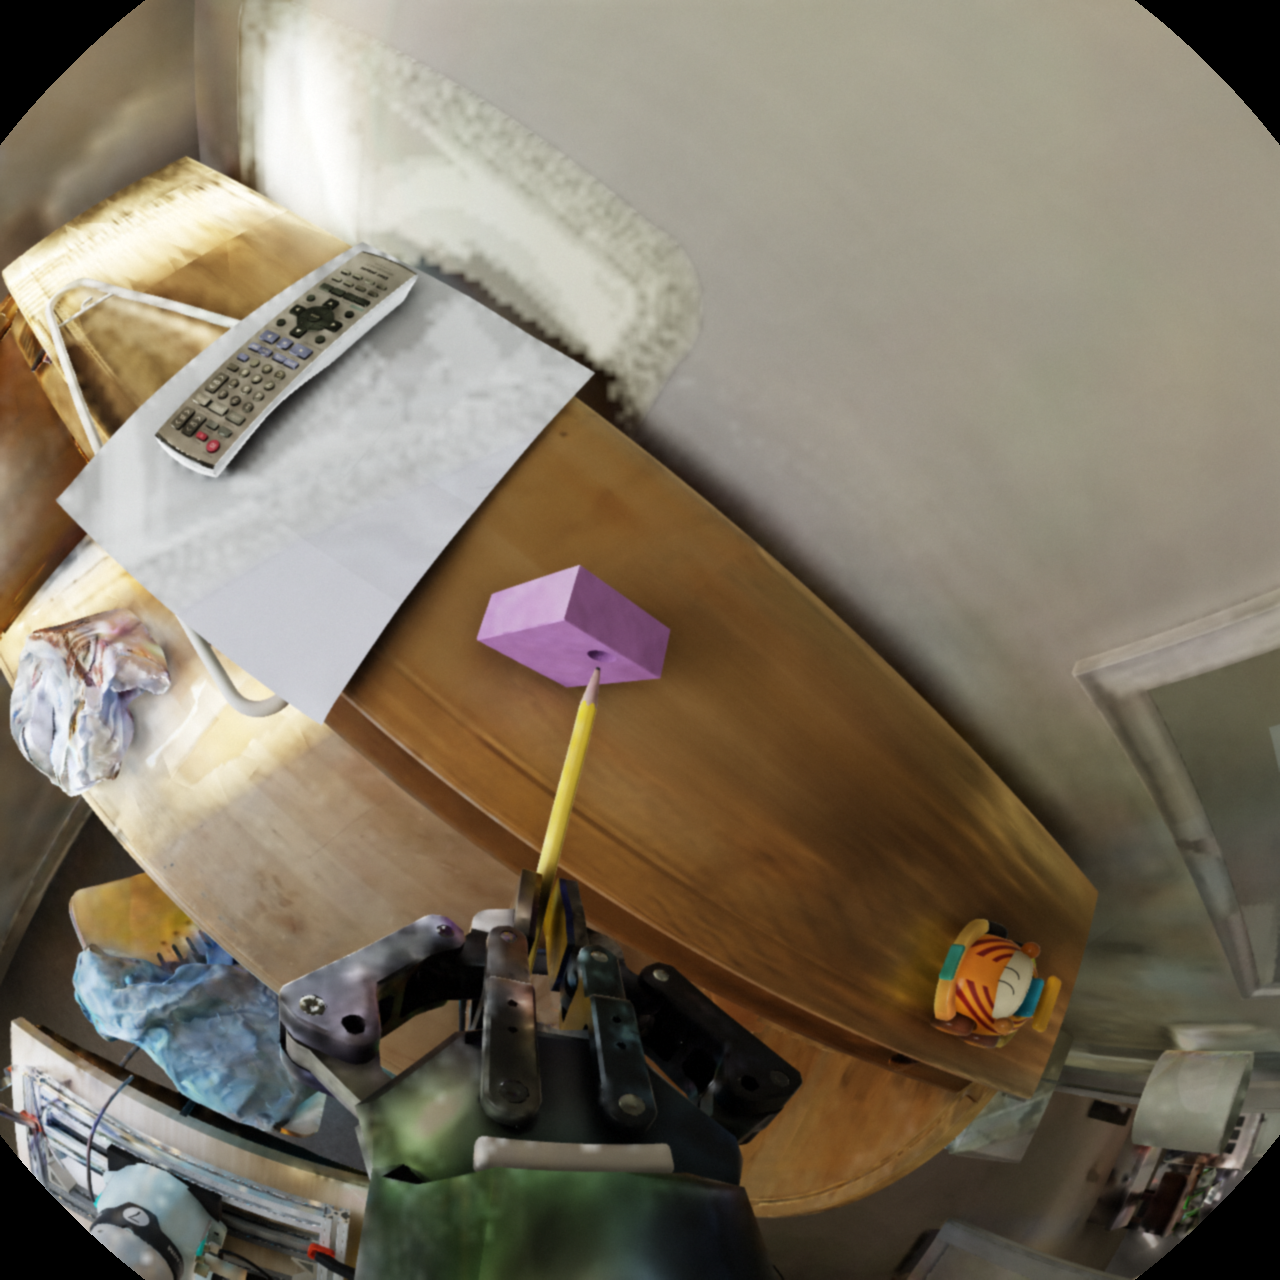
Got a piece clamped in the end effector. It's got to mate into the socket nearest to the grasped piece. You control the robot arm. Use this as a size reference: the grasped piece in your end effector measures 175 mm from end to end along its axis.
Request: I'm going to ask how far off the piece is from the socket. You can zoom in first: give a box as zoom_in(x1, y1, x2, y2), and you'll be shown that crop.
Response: zoom_in(570, 630, 670, 730)
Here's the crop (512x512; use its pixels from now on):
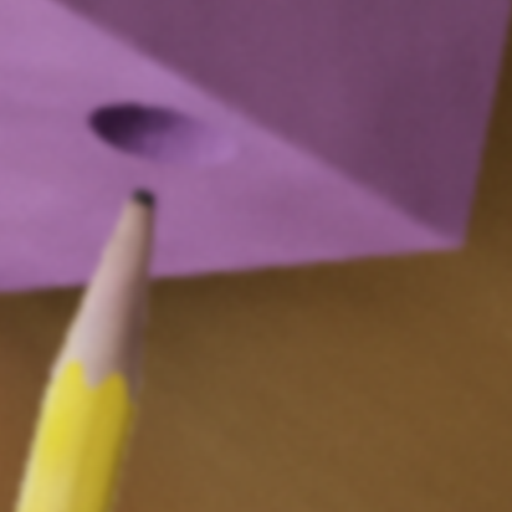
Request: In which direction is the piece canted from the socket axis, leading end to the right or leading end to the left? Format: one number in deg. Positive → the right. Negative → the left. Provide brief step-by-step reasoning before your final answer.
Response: Leading end at [145, 189]
20 mm back along its center line: [81, 430]
If it were straight, that would be at [86, 430]
The difference has a component of 5.4 px to the left
At about 13.16 px/mm, that's 5.4 / 13.16 = 0.4 mm
Its rear end leans asin(0.4 / 20) = 1° that way, so its leading end points to the right
Answer: 1
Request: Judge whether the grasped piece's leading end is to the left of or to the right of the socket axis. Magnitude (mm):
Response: left, 0.3 mm
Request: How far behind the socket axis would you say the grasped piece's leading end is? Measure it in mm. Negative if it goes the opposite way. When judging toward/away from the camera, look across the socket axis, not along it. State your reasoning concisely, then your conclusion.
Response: Leading end at [145, 189], socket at [162, 136]
Gap along the axis ≈ 5.6 mm
Pushed straight in, it lands at [161, 124]
Its miss has a component of 10.8 px toward the viewer
Scale that way ≈ 4.43 px/mm
Offset = 10.8 / 4.43 = 2.4 mm
Answer: -2.4
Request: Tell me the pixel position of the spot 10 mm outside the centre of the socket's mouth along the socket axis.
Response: [133, 252]
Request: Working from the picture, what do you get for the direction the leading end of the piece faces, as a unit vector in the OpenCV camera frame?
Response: [0.22, -0.90, 0.38]
